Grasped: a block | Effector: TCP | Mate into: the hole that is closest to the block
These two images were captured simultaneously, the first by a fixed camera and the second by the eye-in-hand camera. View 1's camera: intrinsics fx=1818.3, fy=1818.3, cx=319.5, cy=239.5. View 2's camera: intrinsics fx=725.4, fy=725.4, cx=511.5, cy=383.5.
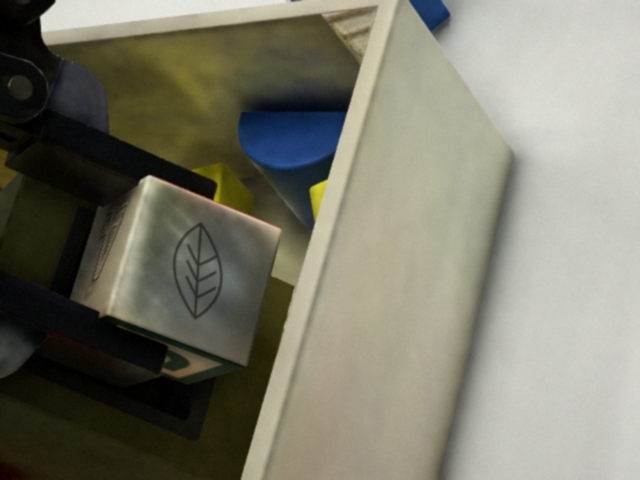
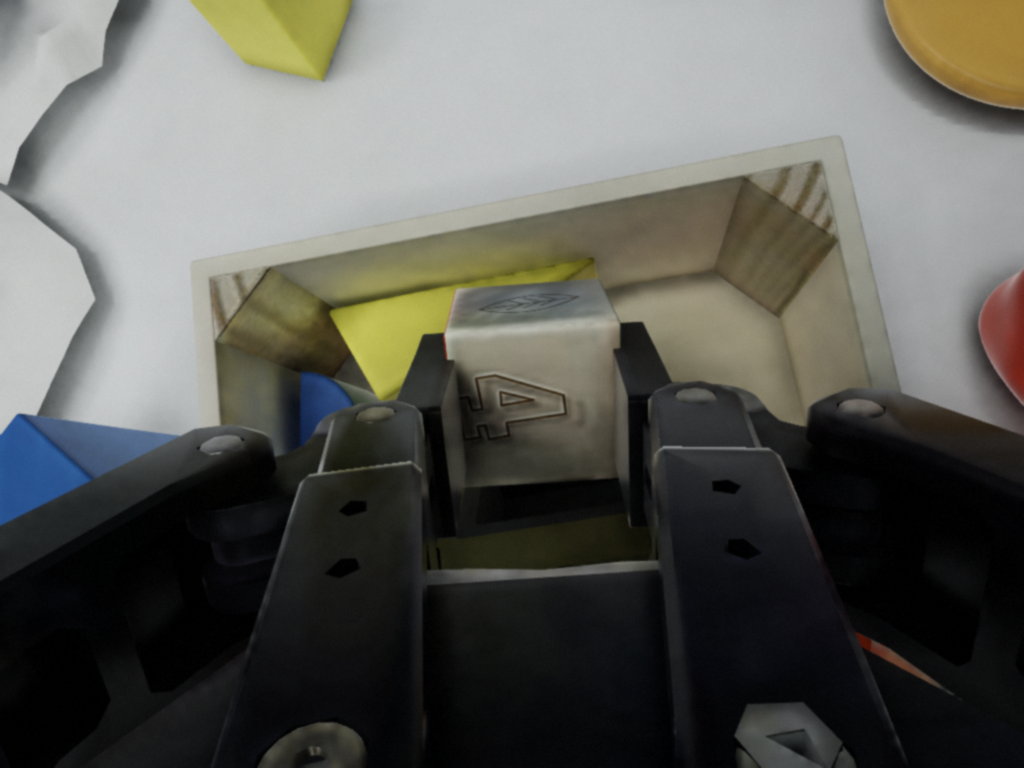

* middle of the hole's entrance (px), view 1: x=137, y=322
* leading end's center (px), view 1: x=142, y=295
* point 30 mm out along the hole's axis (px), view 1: x=197, y=277
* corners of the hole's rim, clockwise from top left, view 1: x=88, y=224, x=225, y=286, x=187, y=421, x=43, y=361
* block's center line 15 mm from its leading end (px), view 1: x=170, y=283
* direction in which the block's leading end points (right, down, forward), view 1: [-0.46, 0.19, 0.87]
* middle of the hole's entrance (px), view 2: x=559, y=466
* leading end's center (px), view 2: x=537, y=447
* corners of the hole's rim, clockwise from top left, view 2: x=488, y=441, x=630, y=416, x=647, y=498, x=474, y=526
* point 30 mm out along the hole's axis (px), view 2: x=527, y=330
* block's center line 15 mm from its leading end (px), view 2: x=533, y=377
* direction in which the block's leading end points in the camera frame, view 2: [0.07, 0.93, 0.37]
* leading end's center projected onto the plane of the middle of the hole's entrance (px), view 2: x=544, y=475
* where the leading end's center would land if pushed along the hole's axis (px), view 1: x=130, y=305
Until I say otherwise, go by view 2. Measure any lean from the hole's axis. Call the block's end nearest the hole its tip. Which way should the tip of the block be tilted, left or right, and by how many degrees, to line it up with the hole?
Right, 8.9 degrees
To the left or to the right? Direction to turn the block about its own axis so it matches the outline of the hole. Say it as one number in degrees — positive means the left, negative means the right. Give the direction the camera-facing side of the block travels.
3.8
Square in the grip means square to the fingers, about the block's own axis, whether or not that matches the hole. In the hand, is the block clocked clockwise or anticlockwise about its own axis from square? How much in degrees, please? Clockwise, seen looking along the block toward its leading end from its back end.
1.3° anticlockwise
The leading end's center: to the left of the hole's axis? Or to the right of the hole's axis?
left
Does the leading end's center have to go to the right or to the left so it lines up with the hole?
right
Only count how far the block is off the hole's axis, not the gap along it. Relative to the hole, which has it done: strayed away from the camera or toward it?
toward
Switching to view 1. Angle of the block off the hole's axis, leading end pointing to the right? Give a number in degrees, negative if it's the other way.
0.5
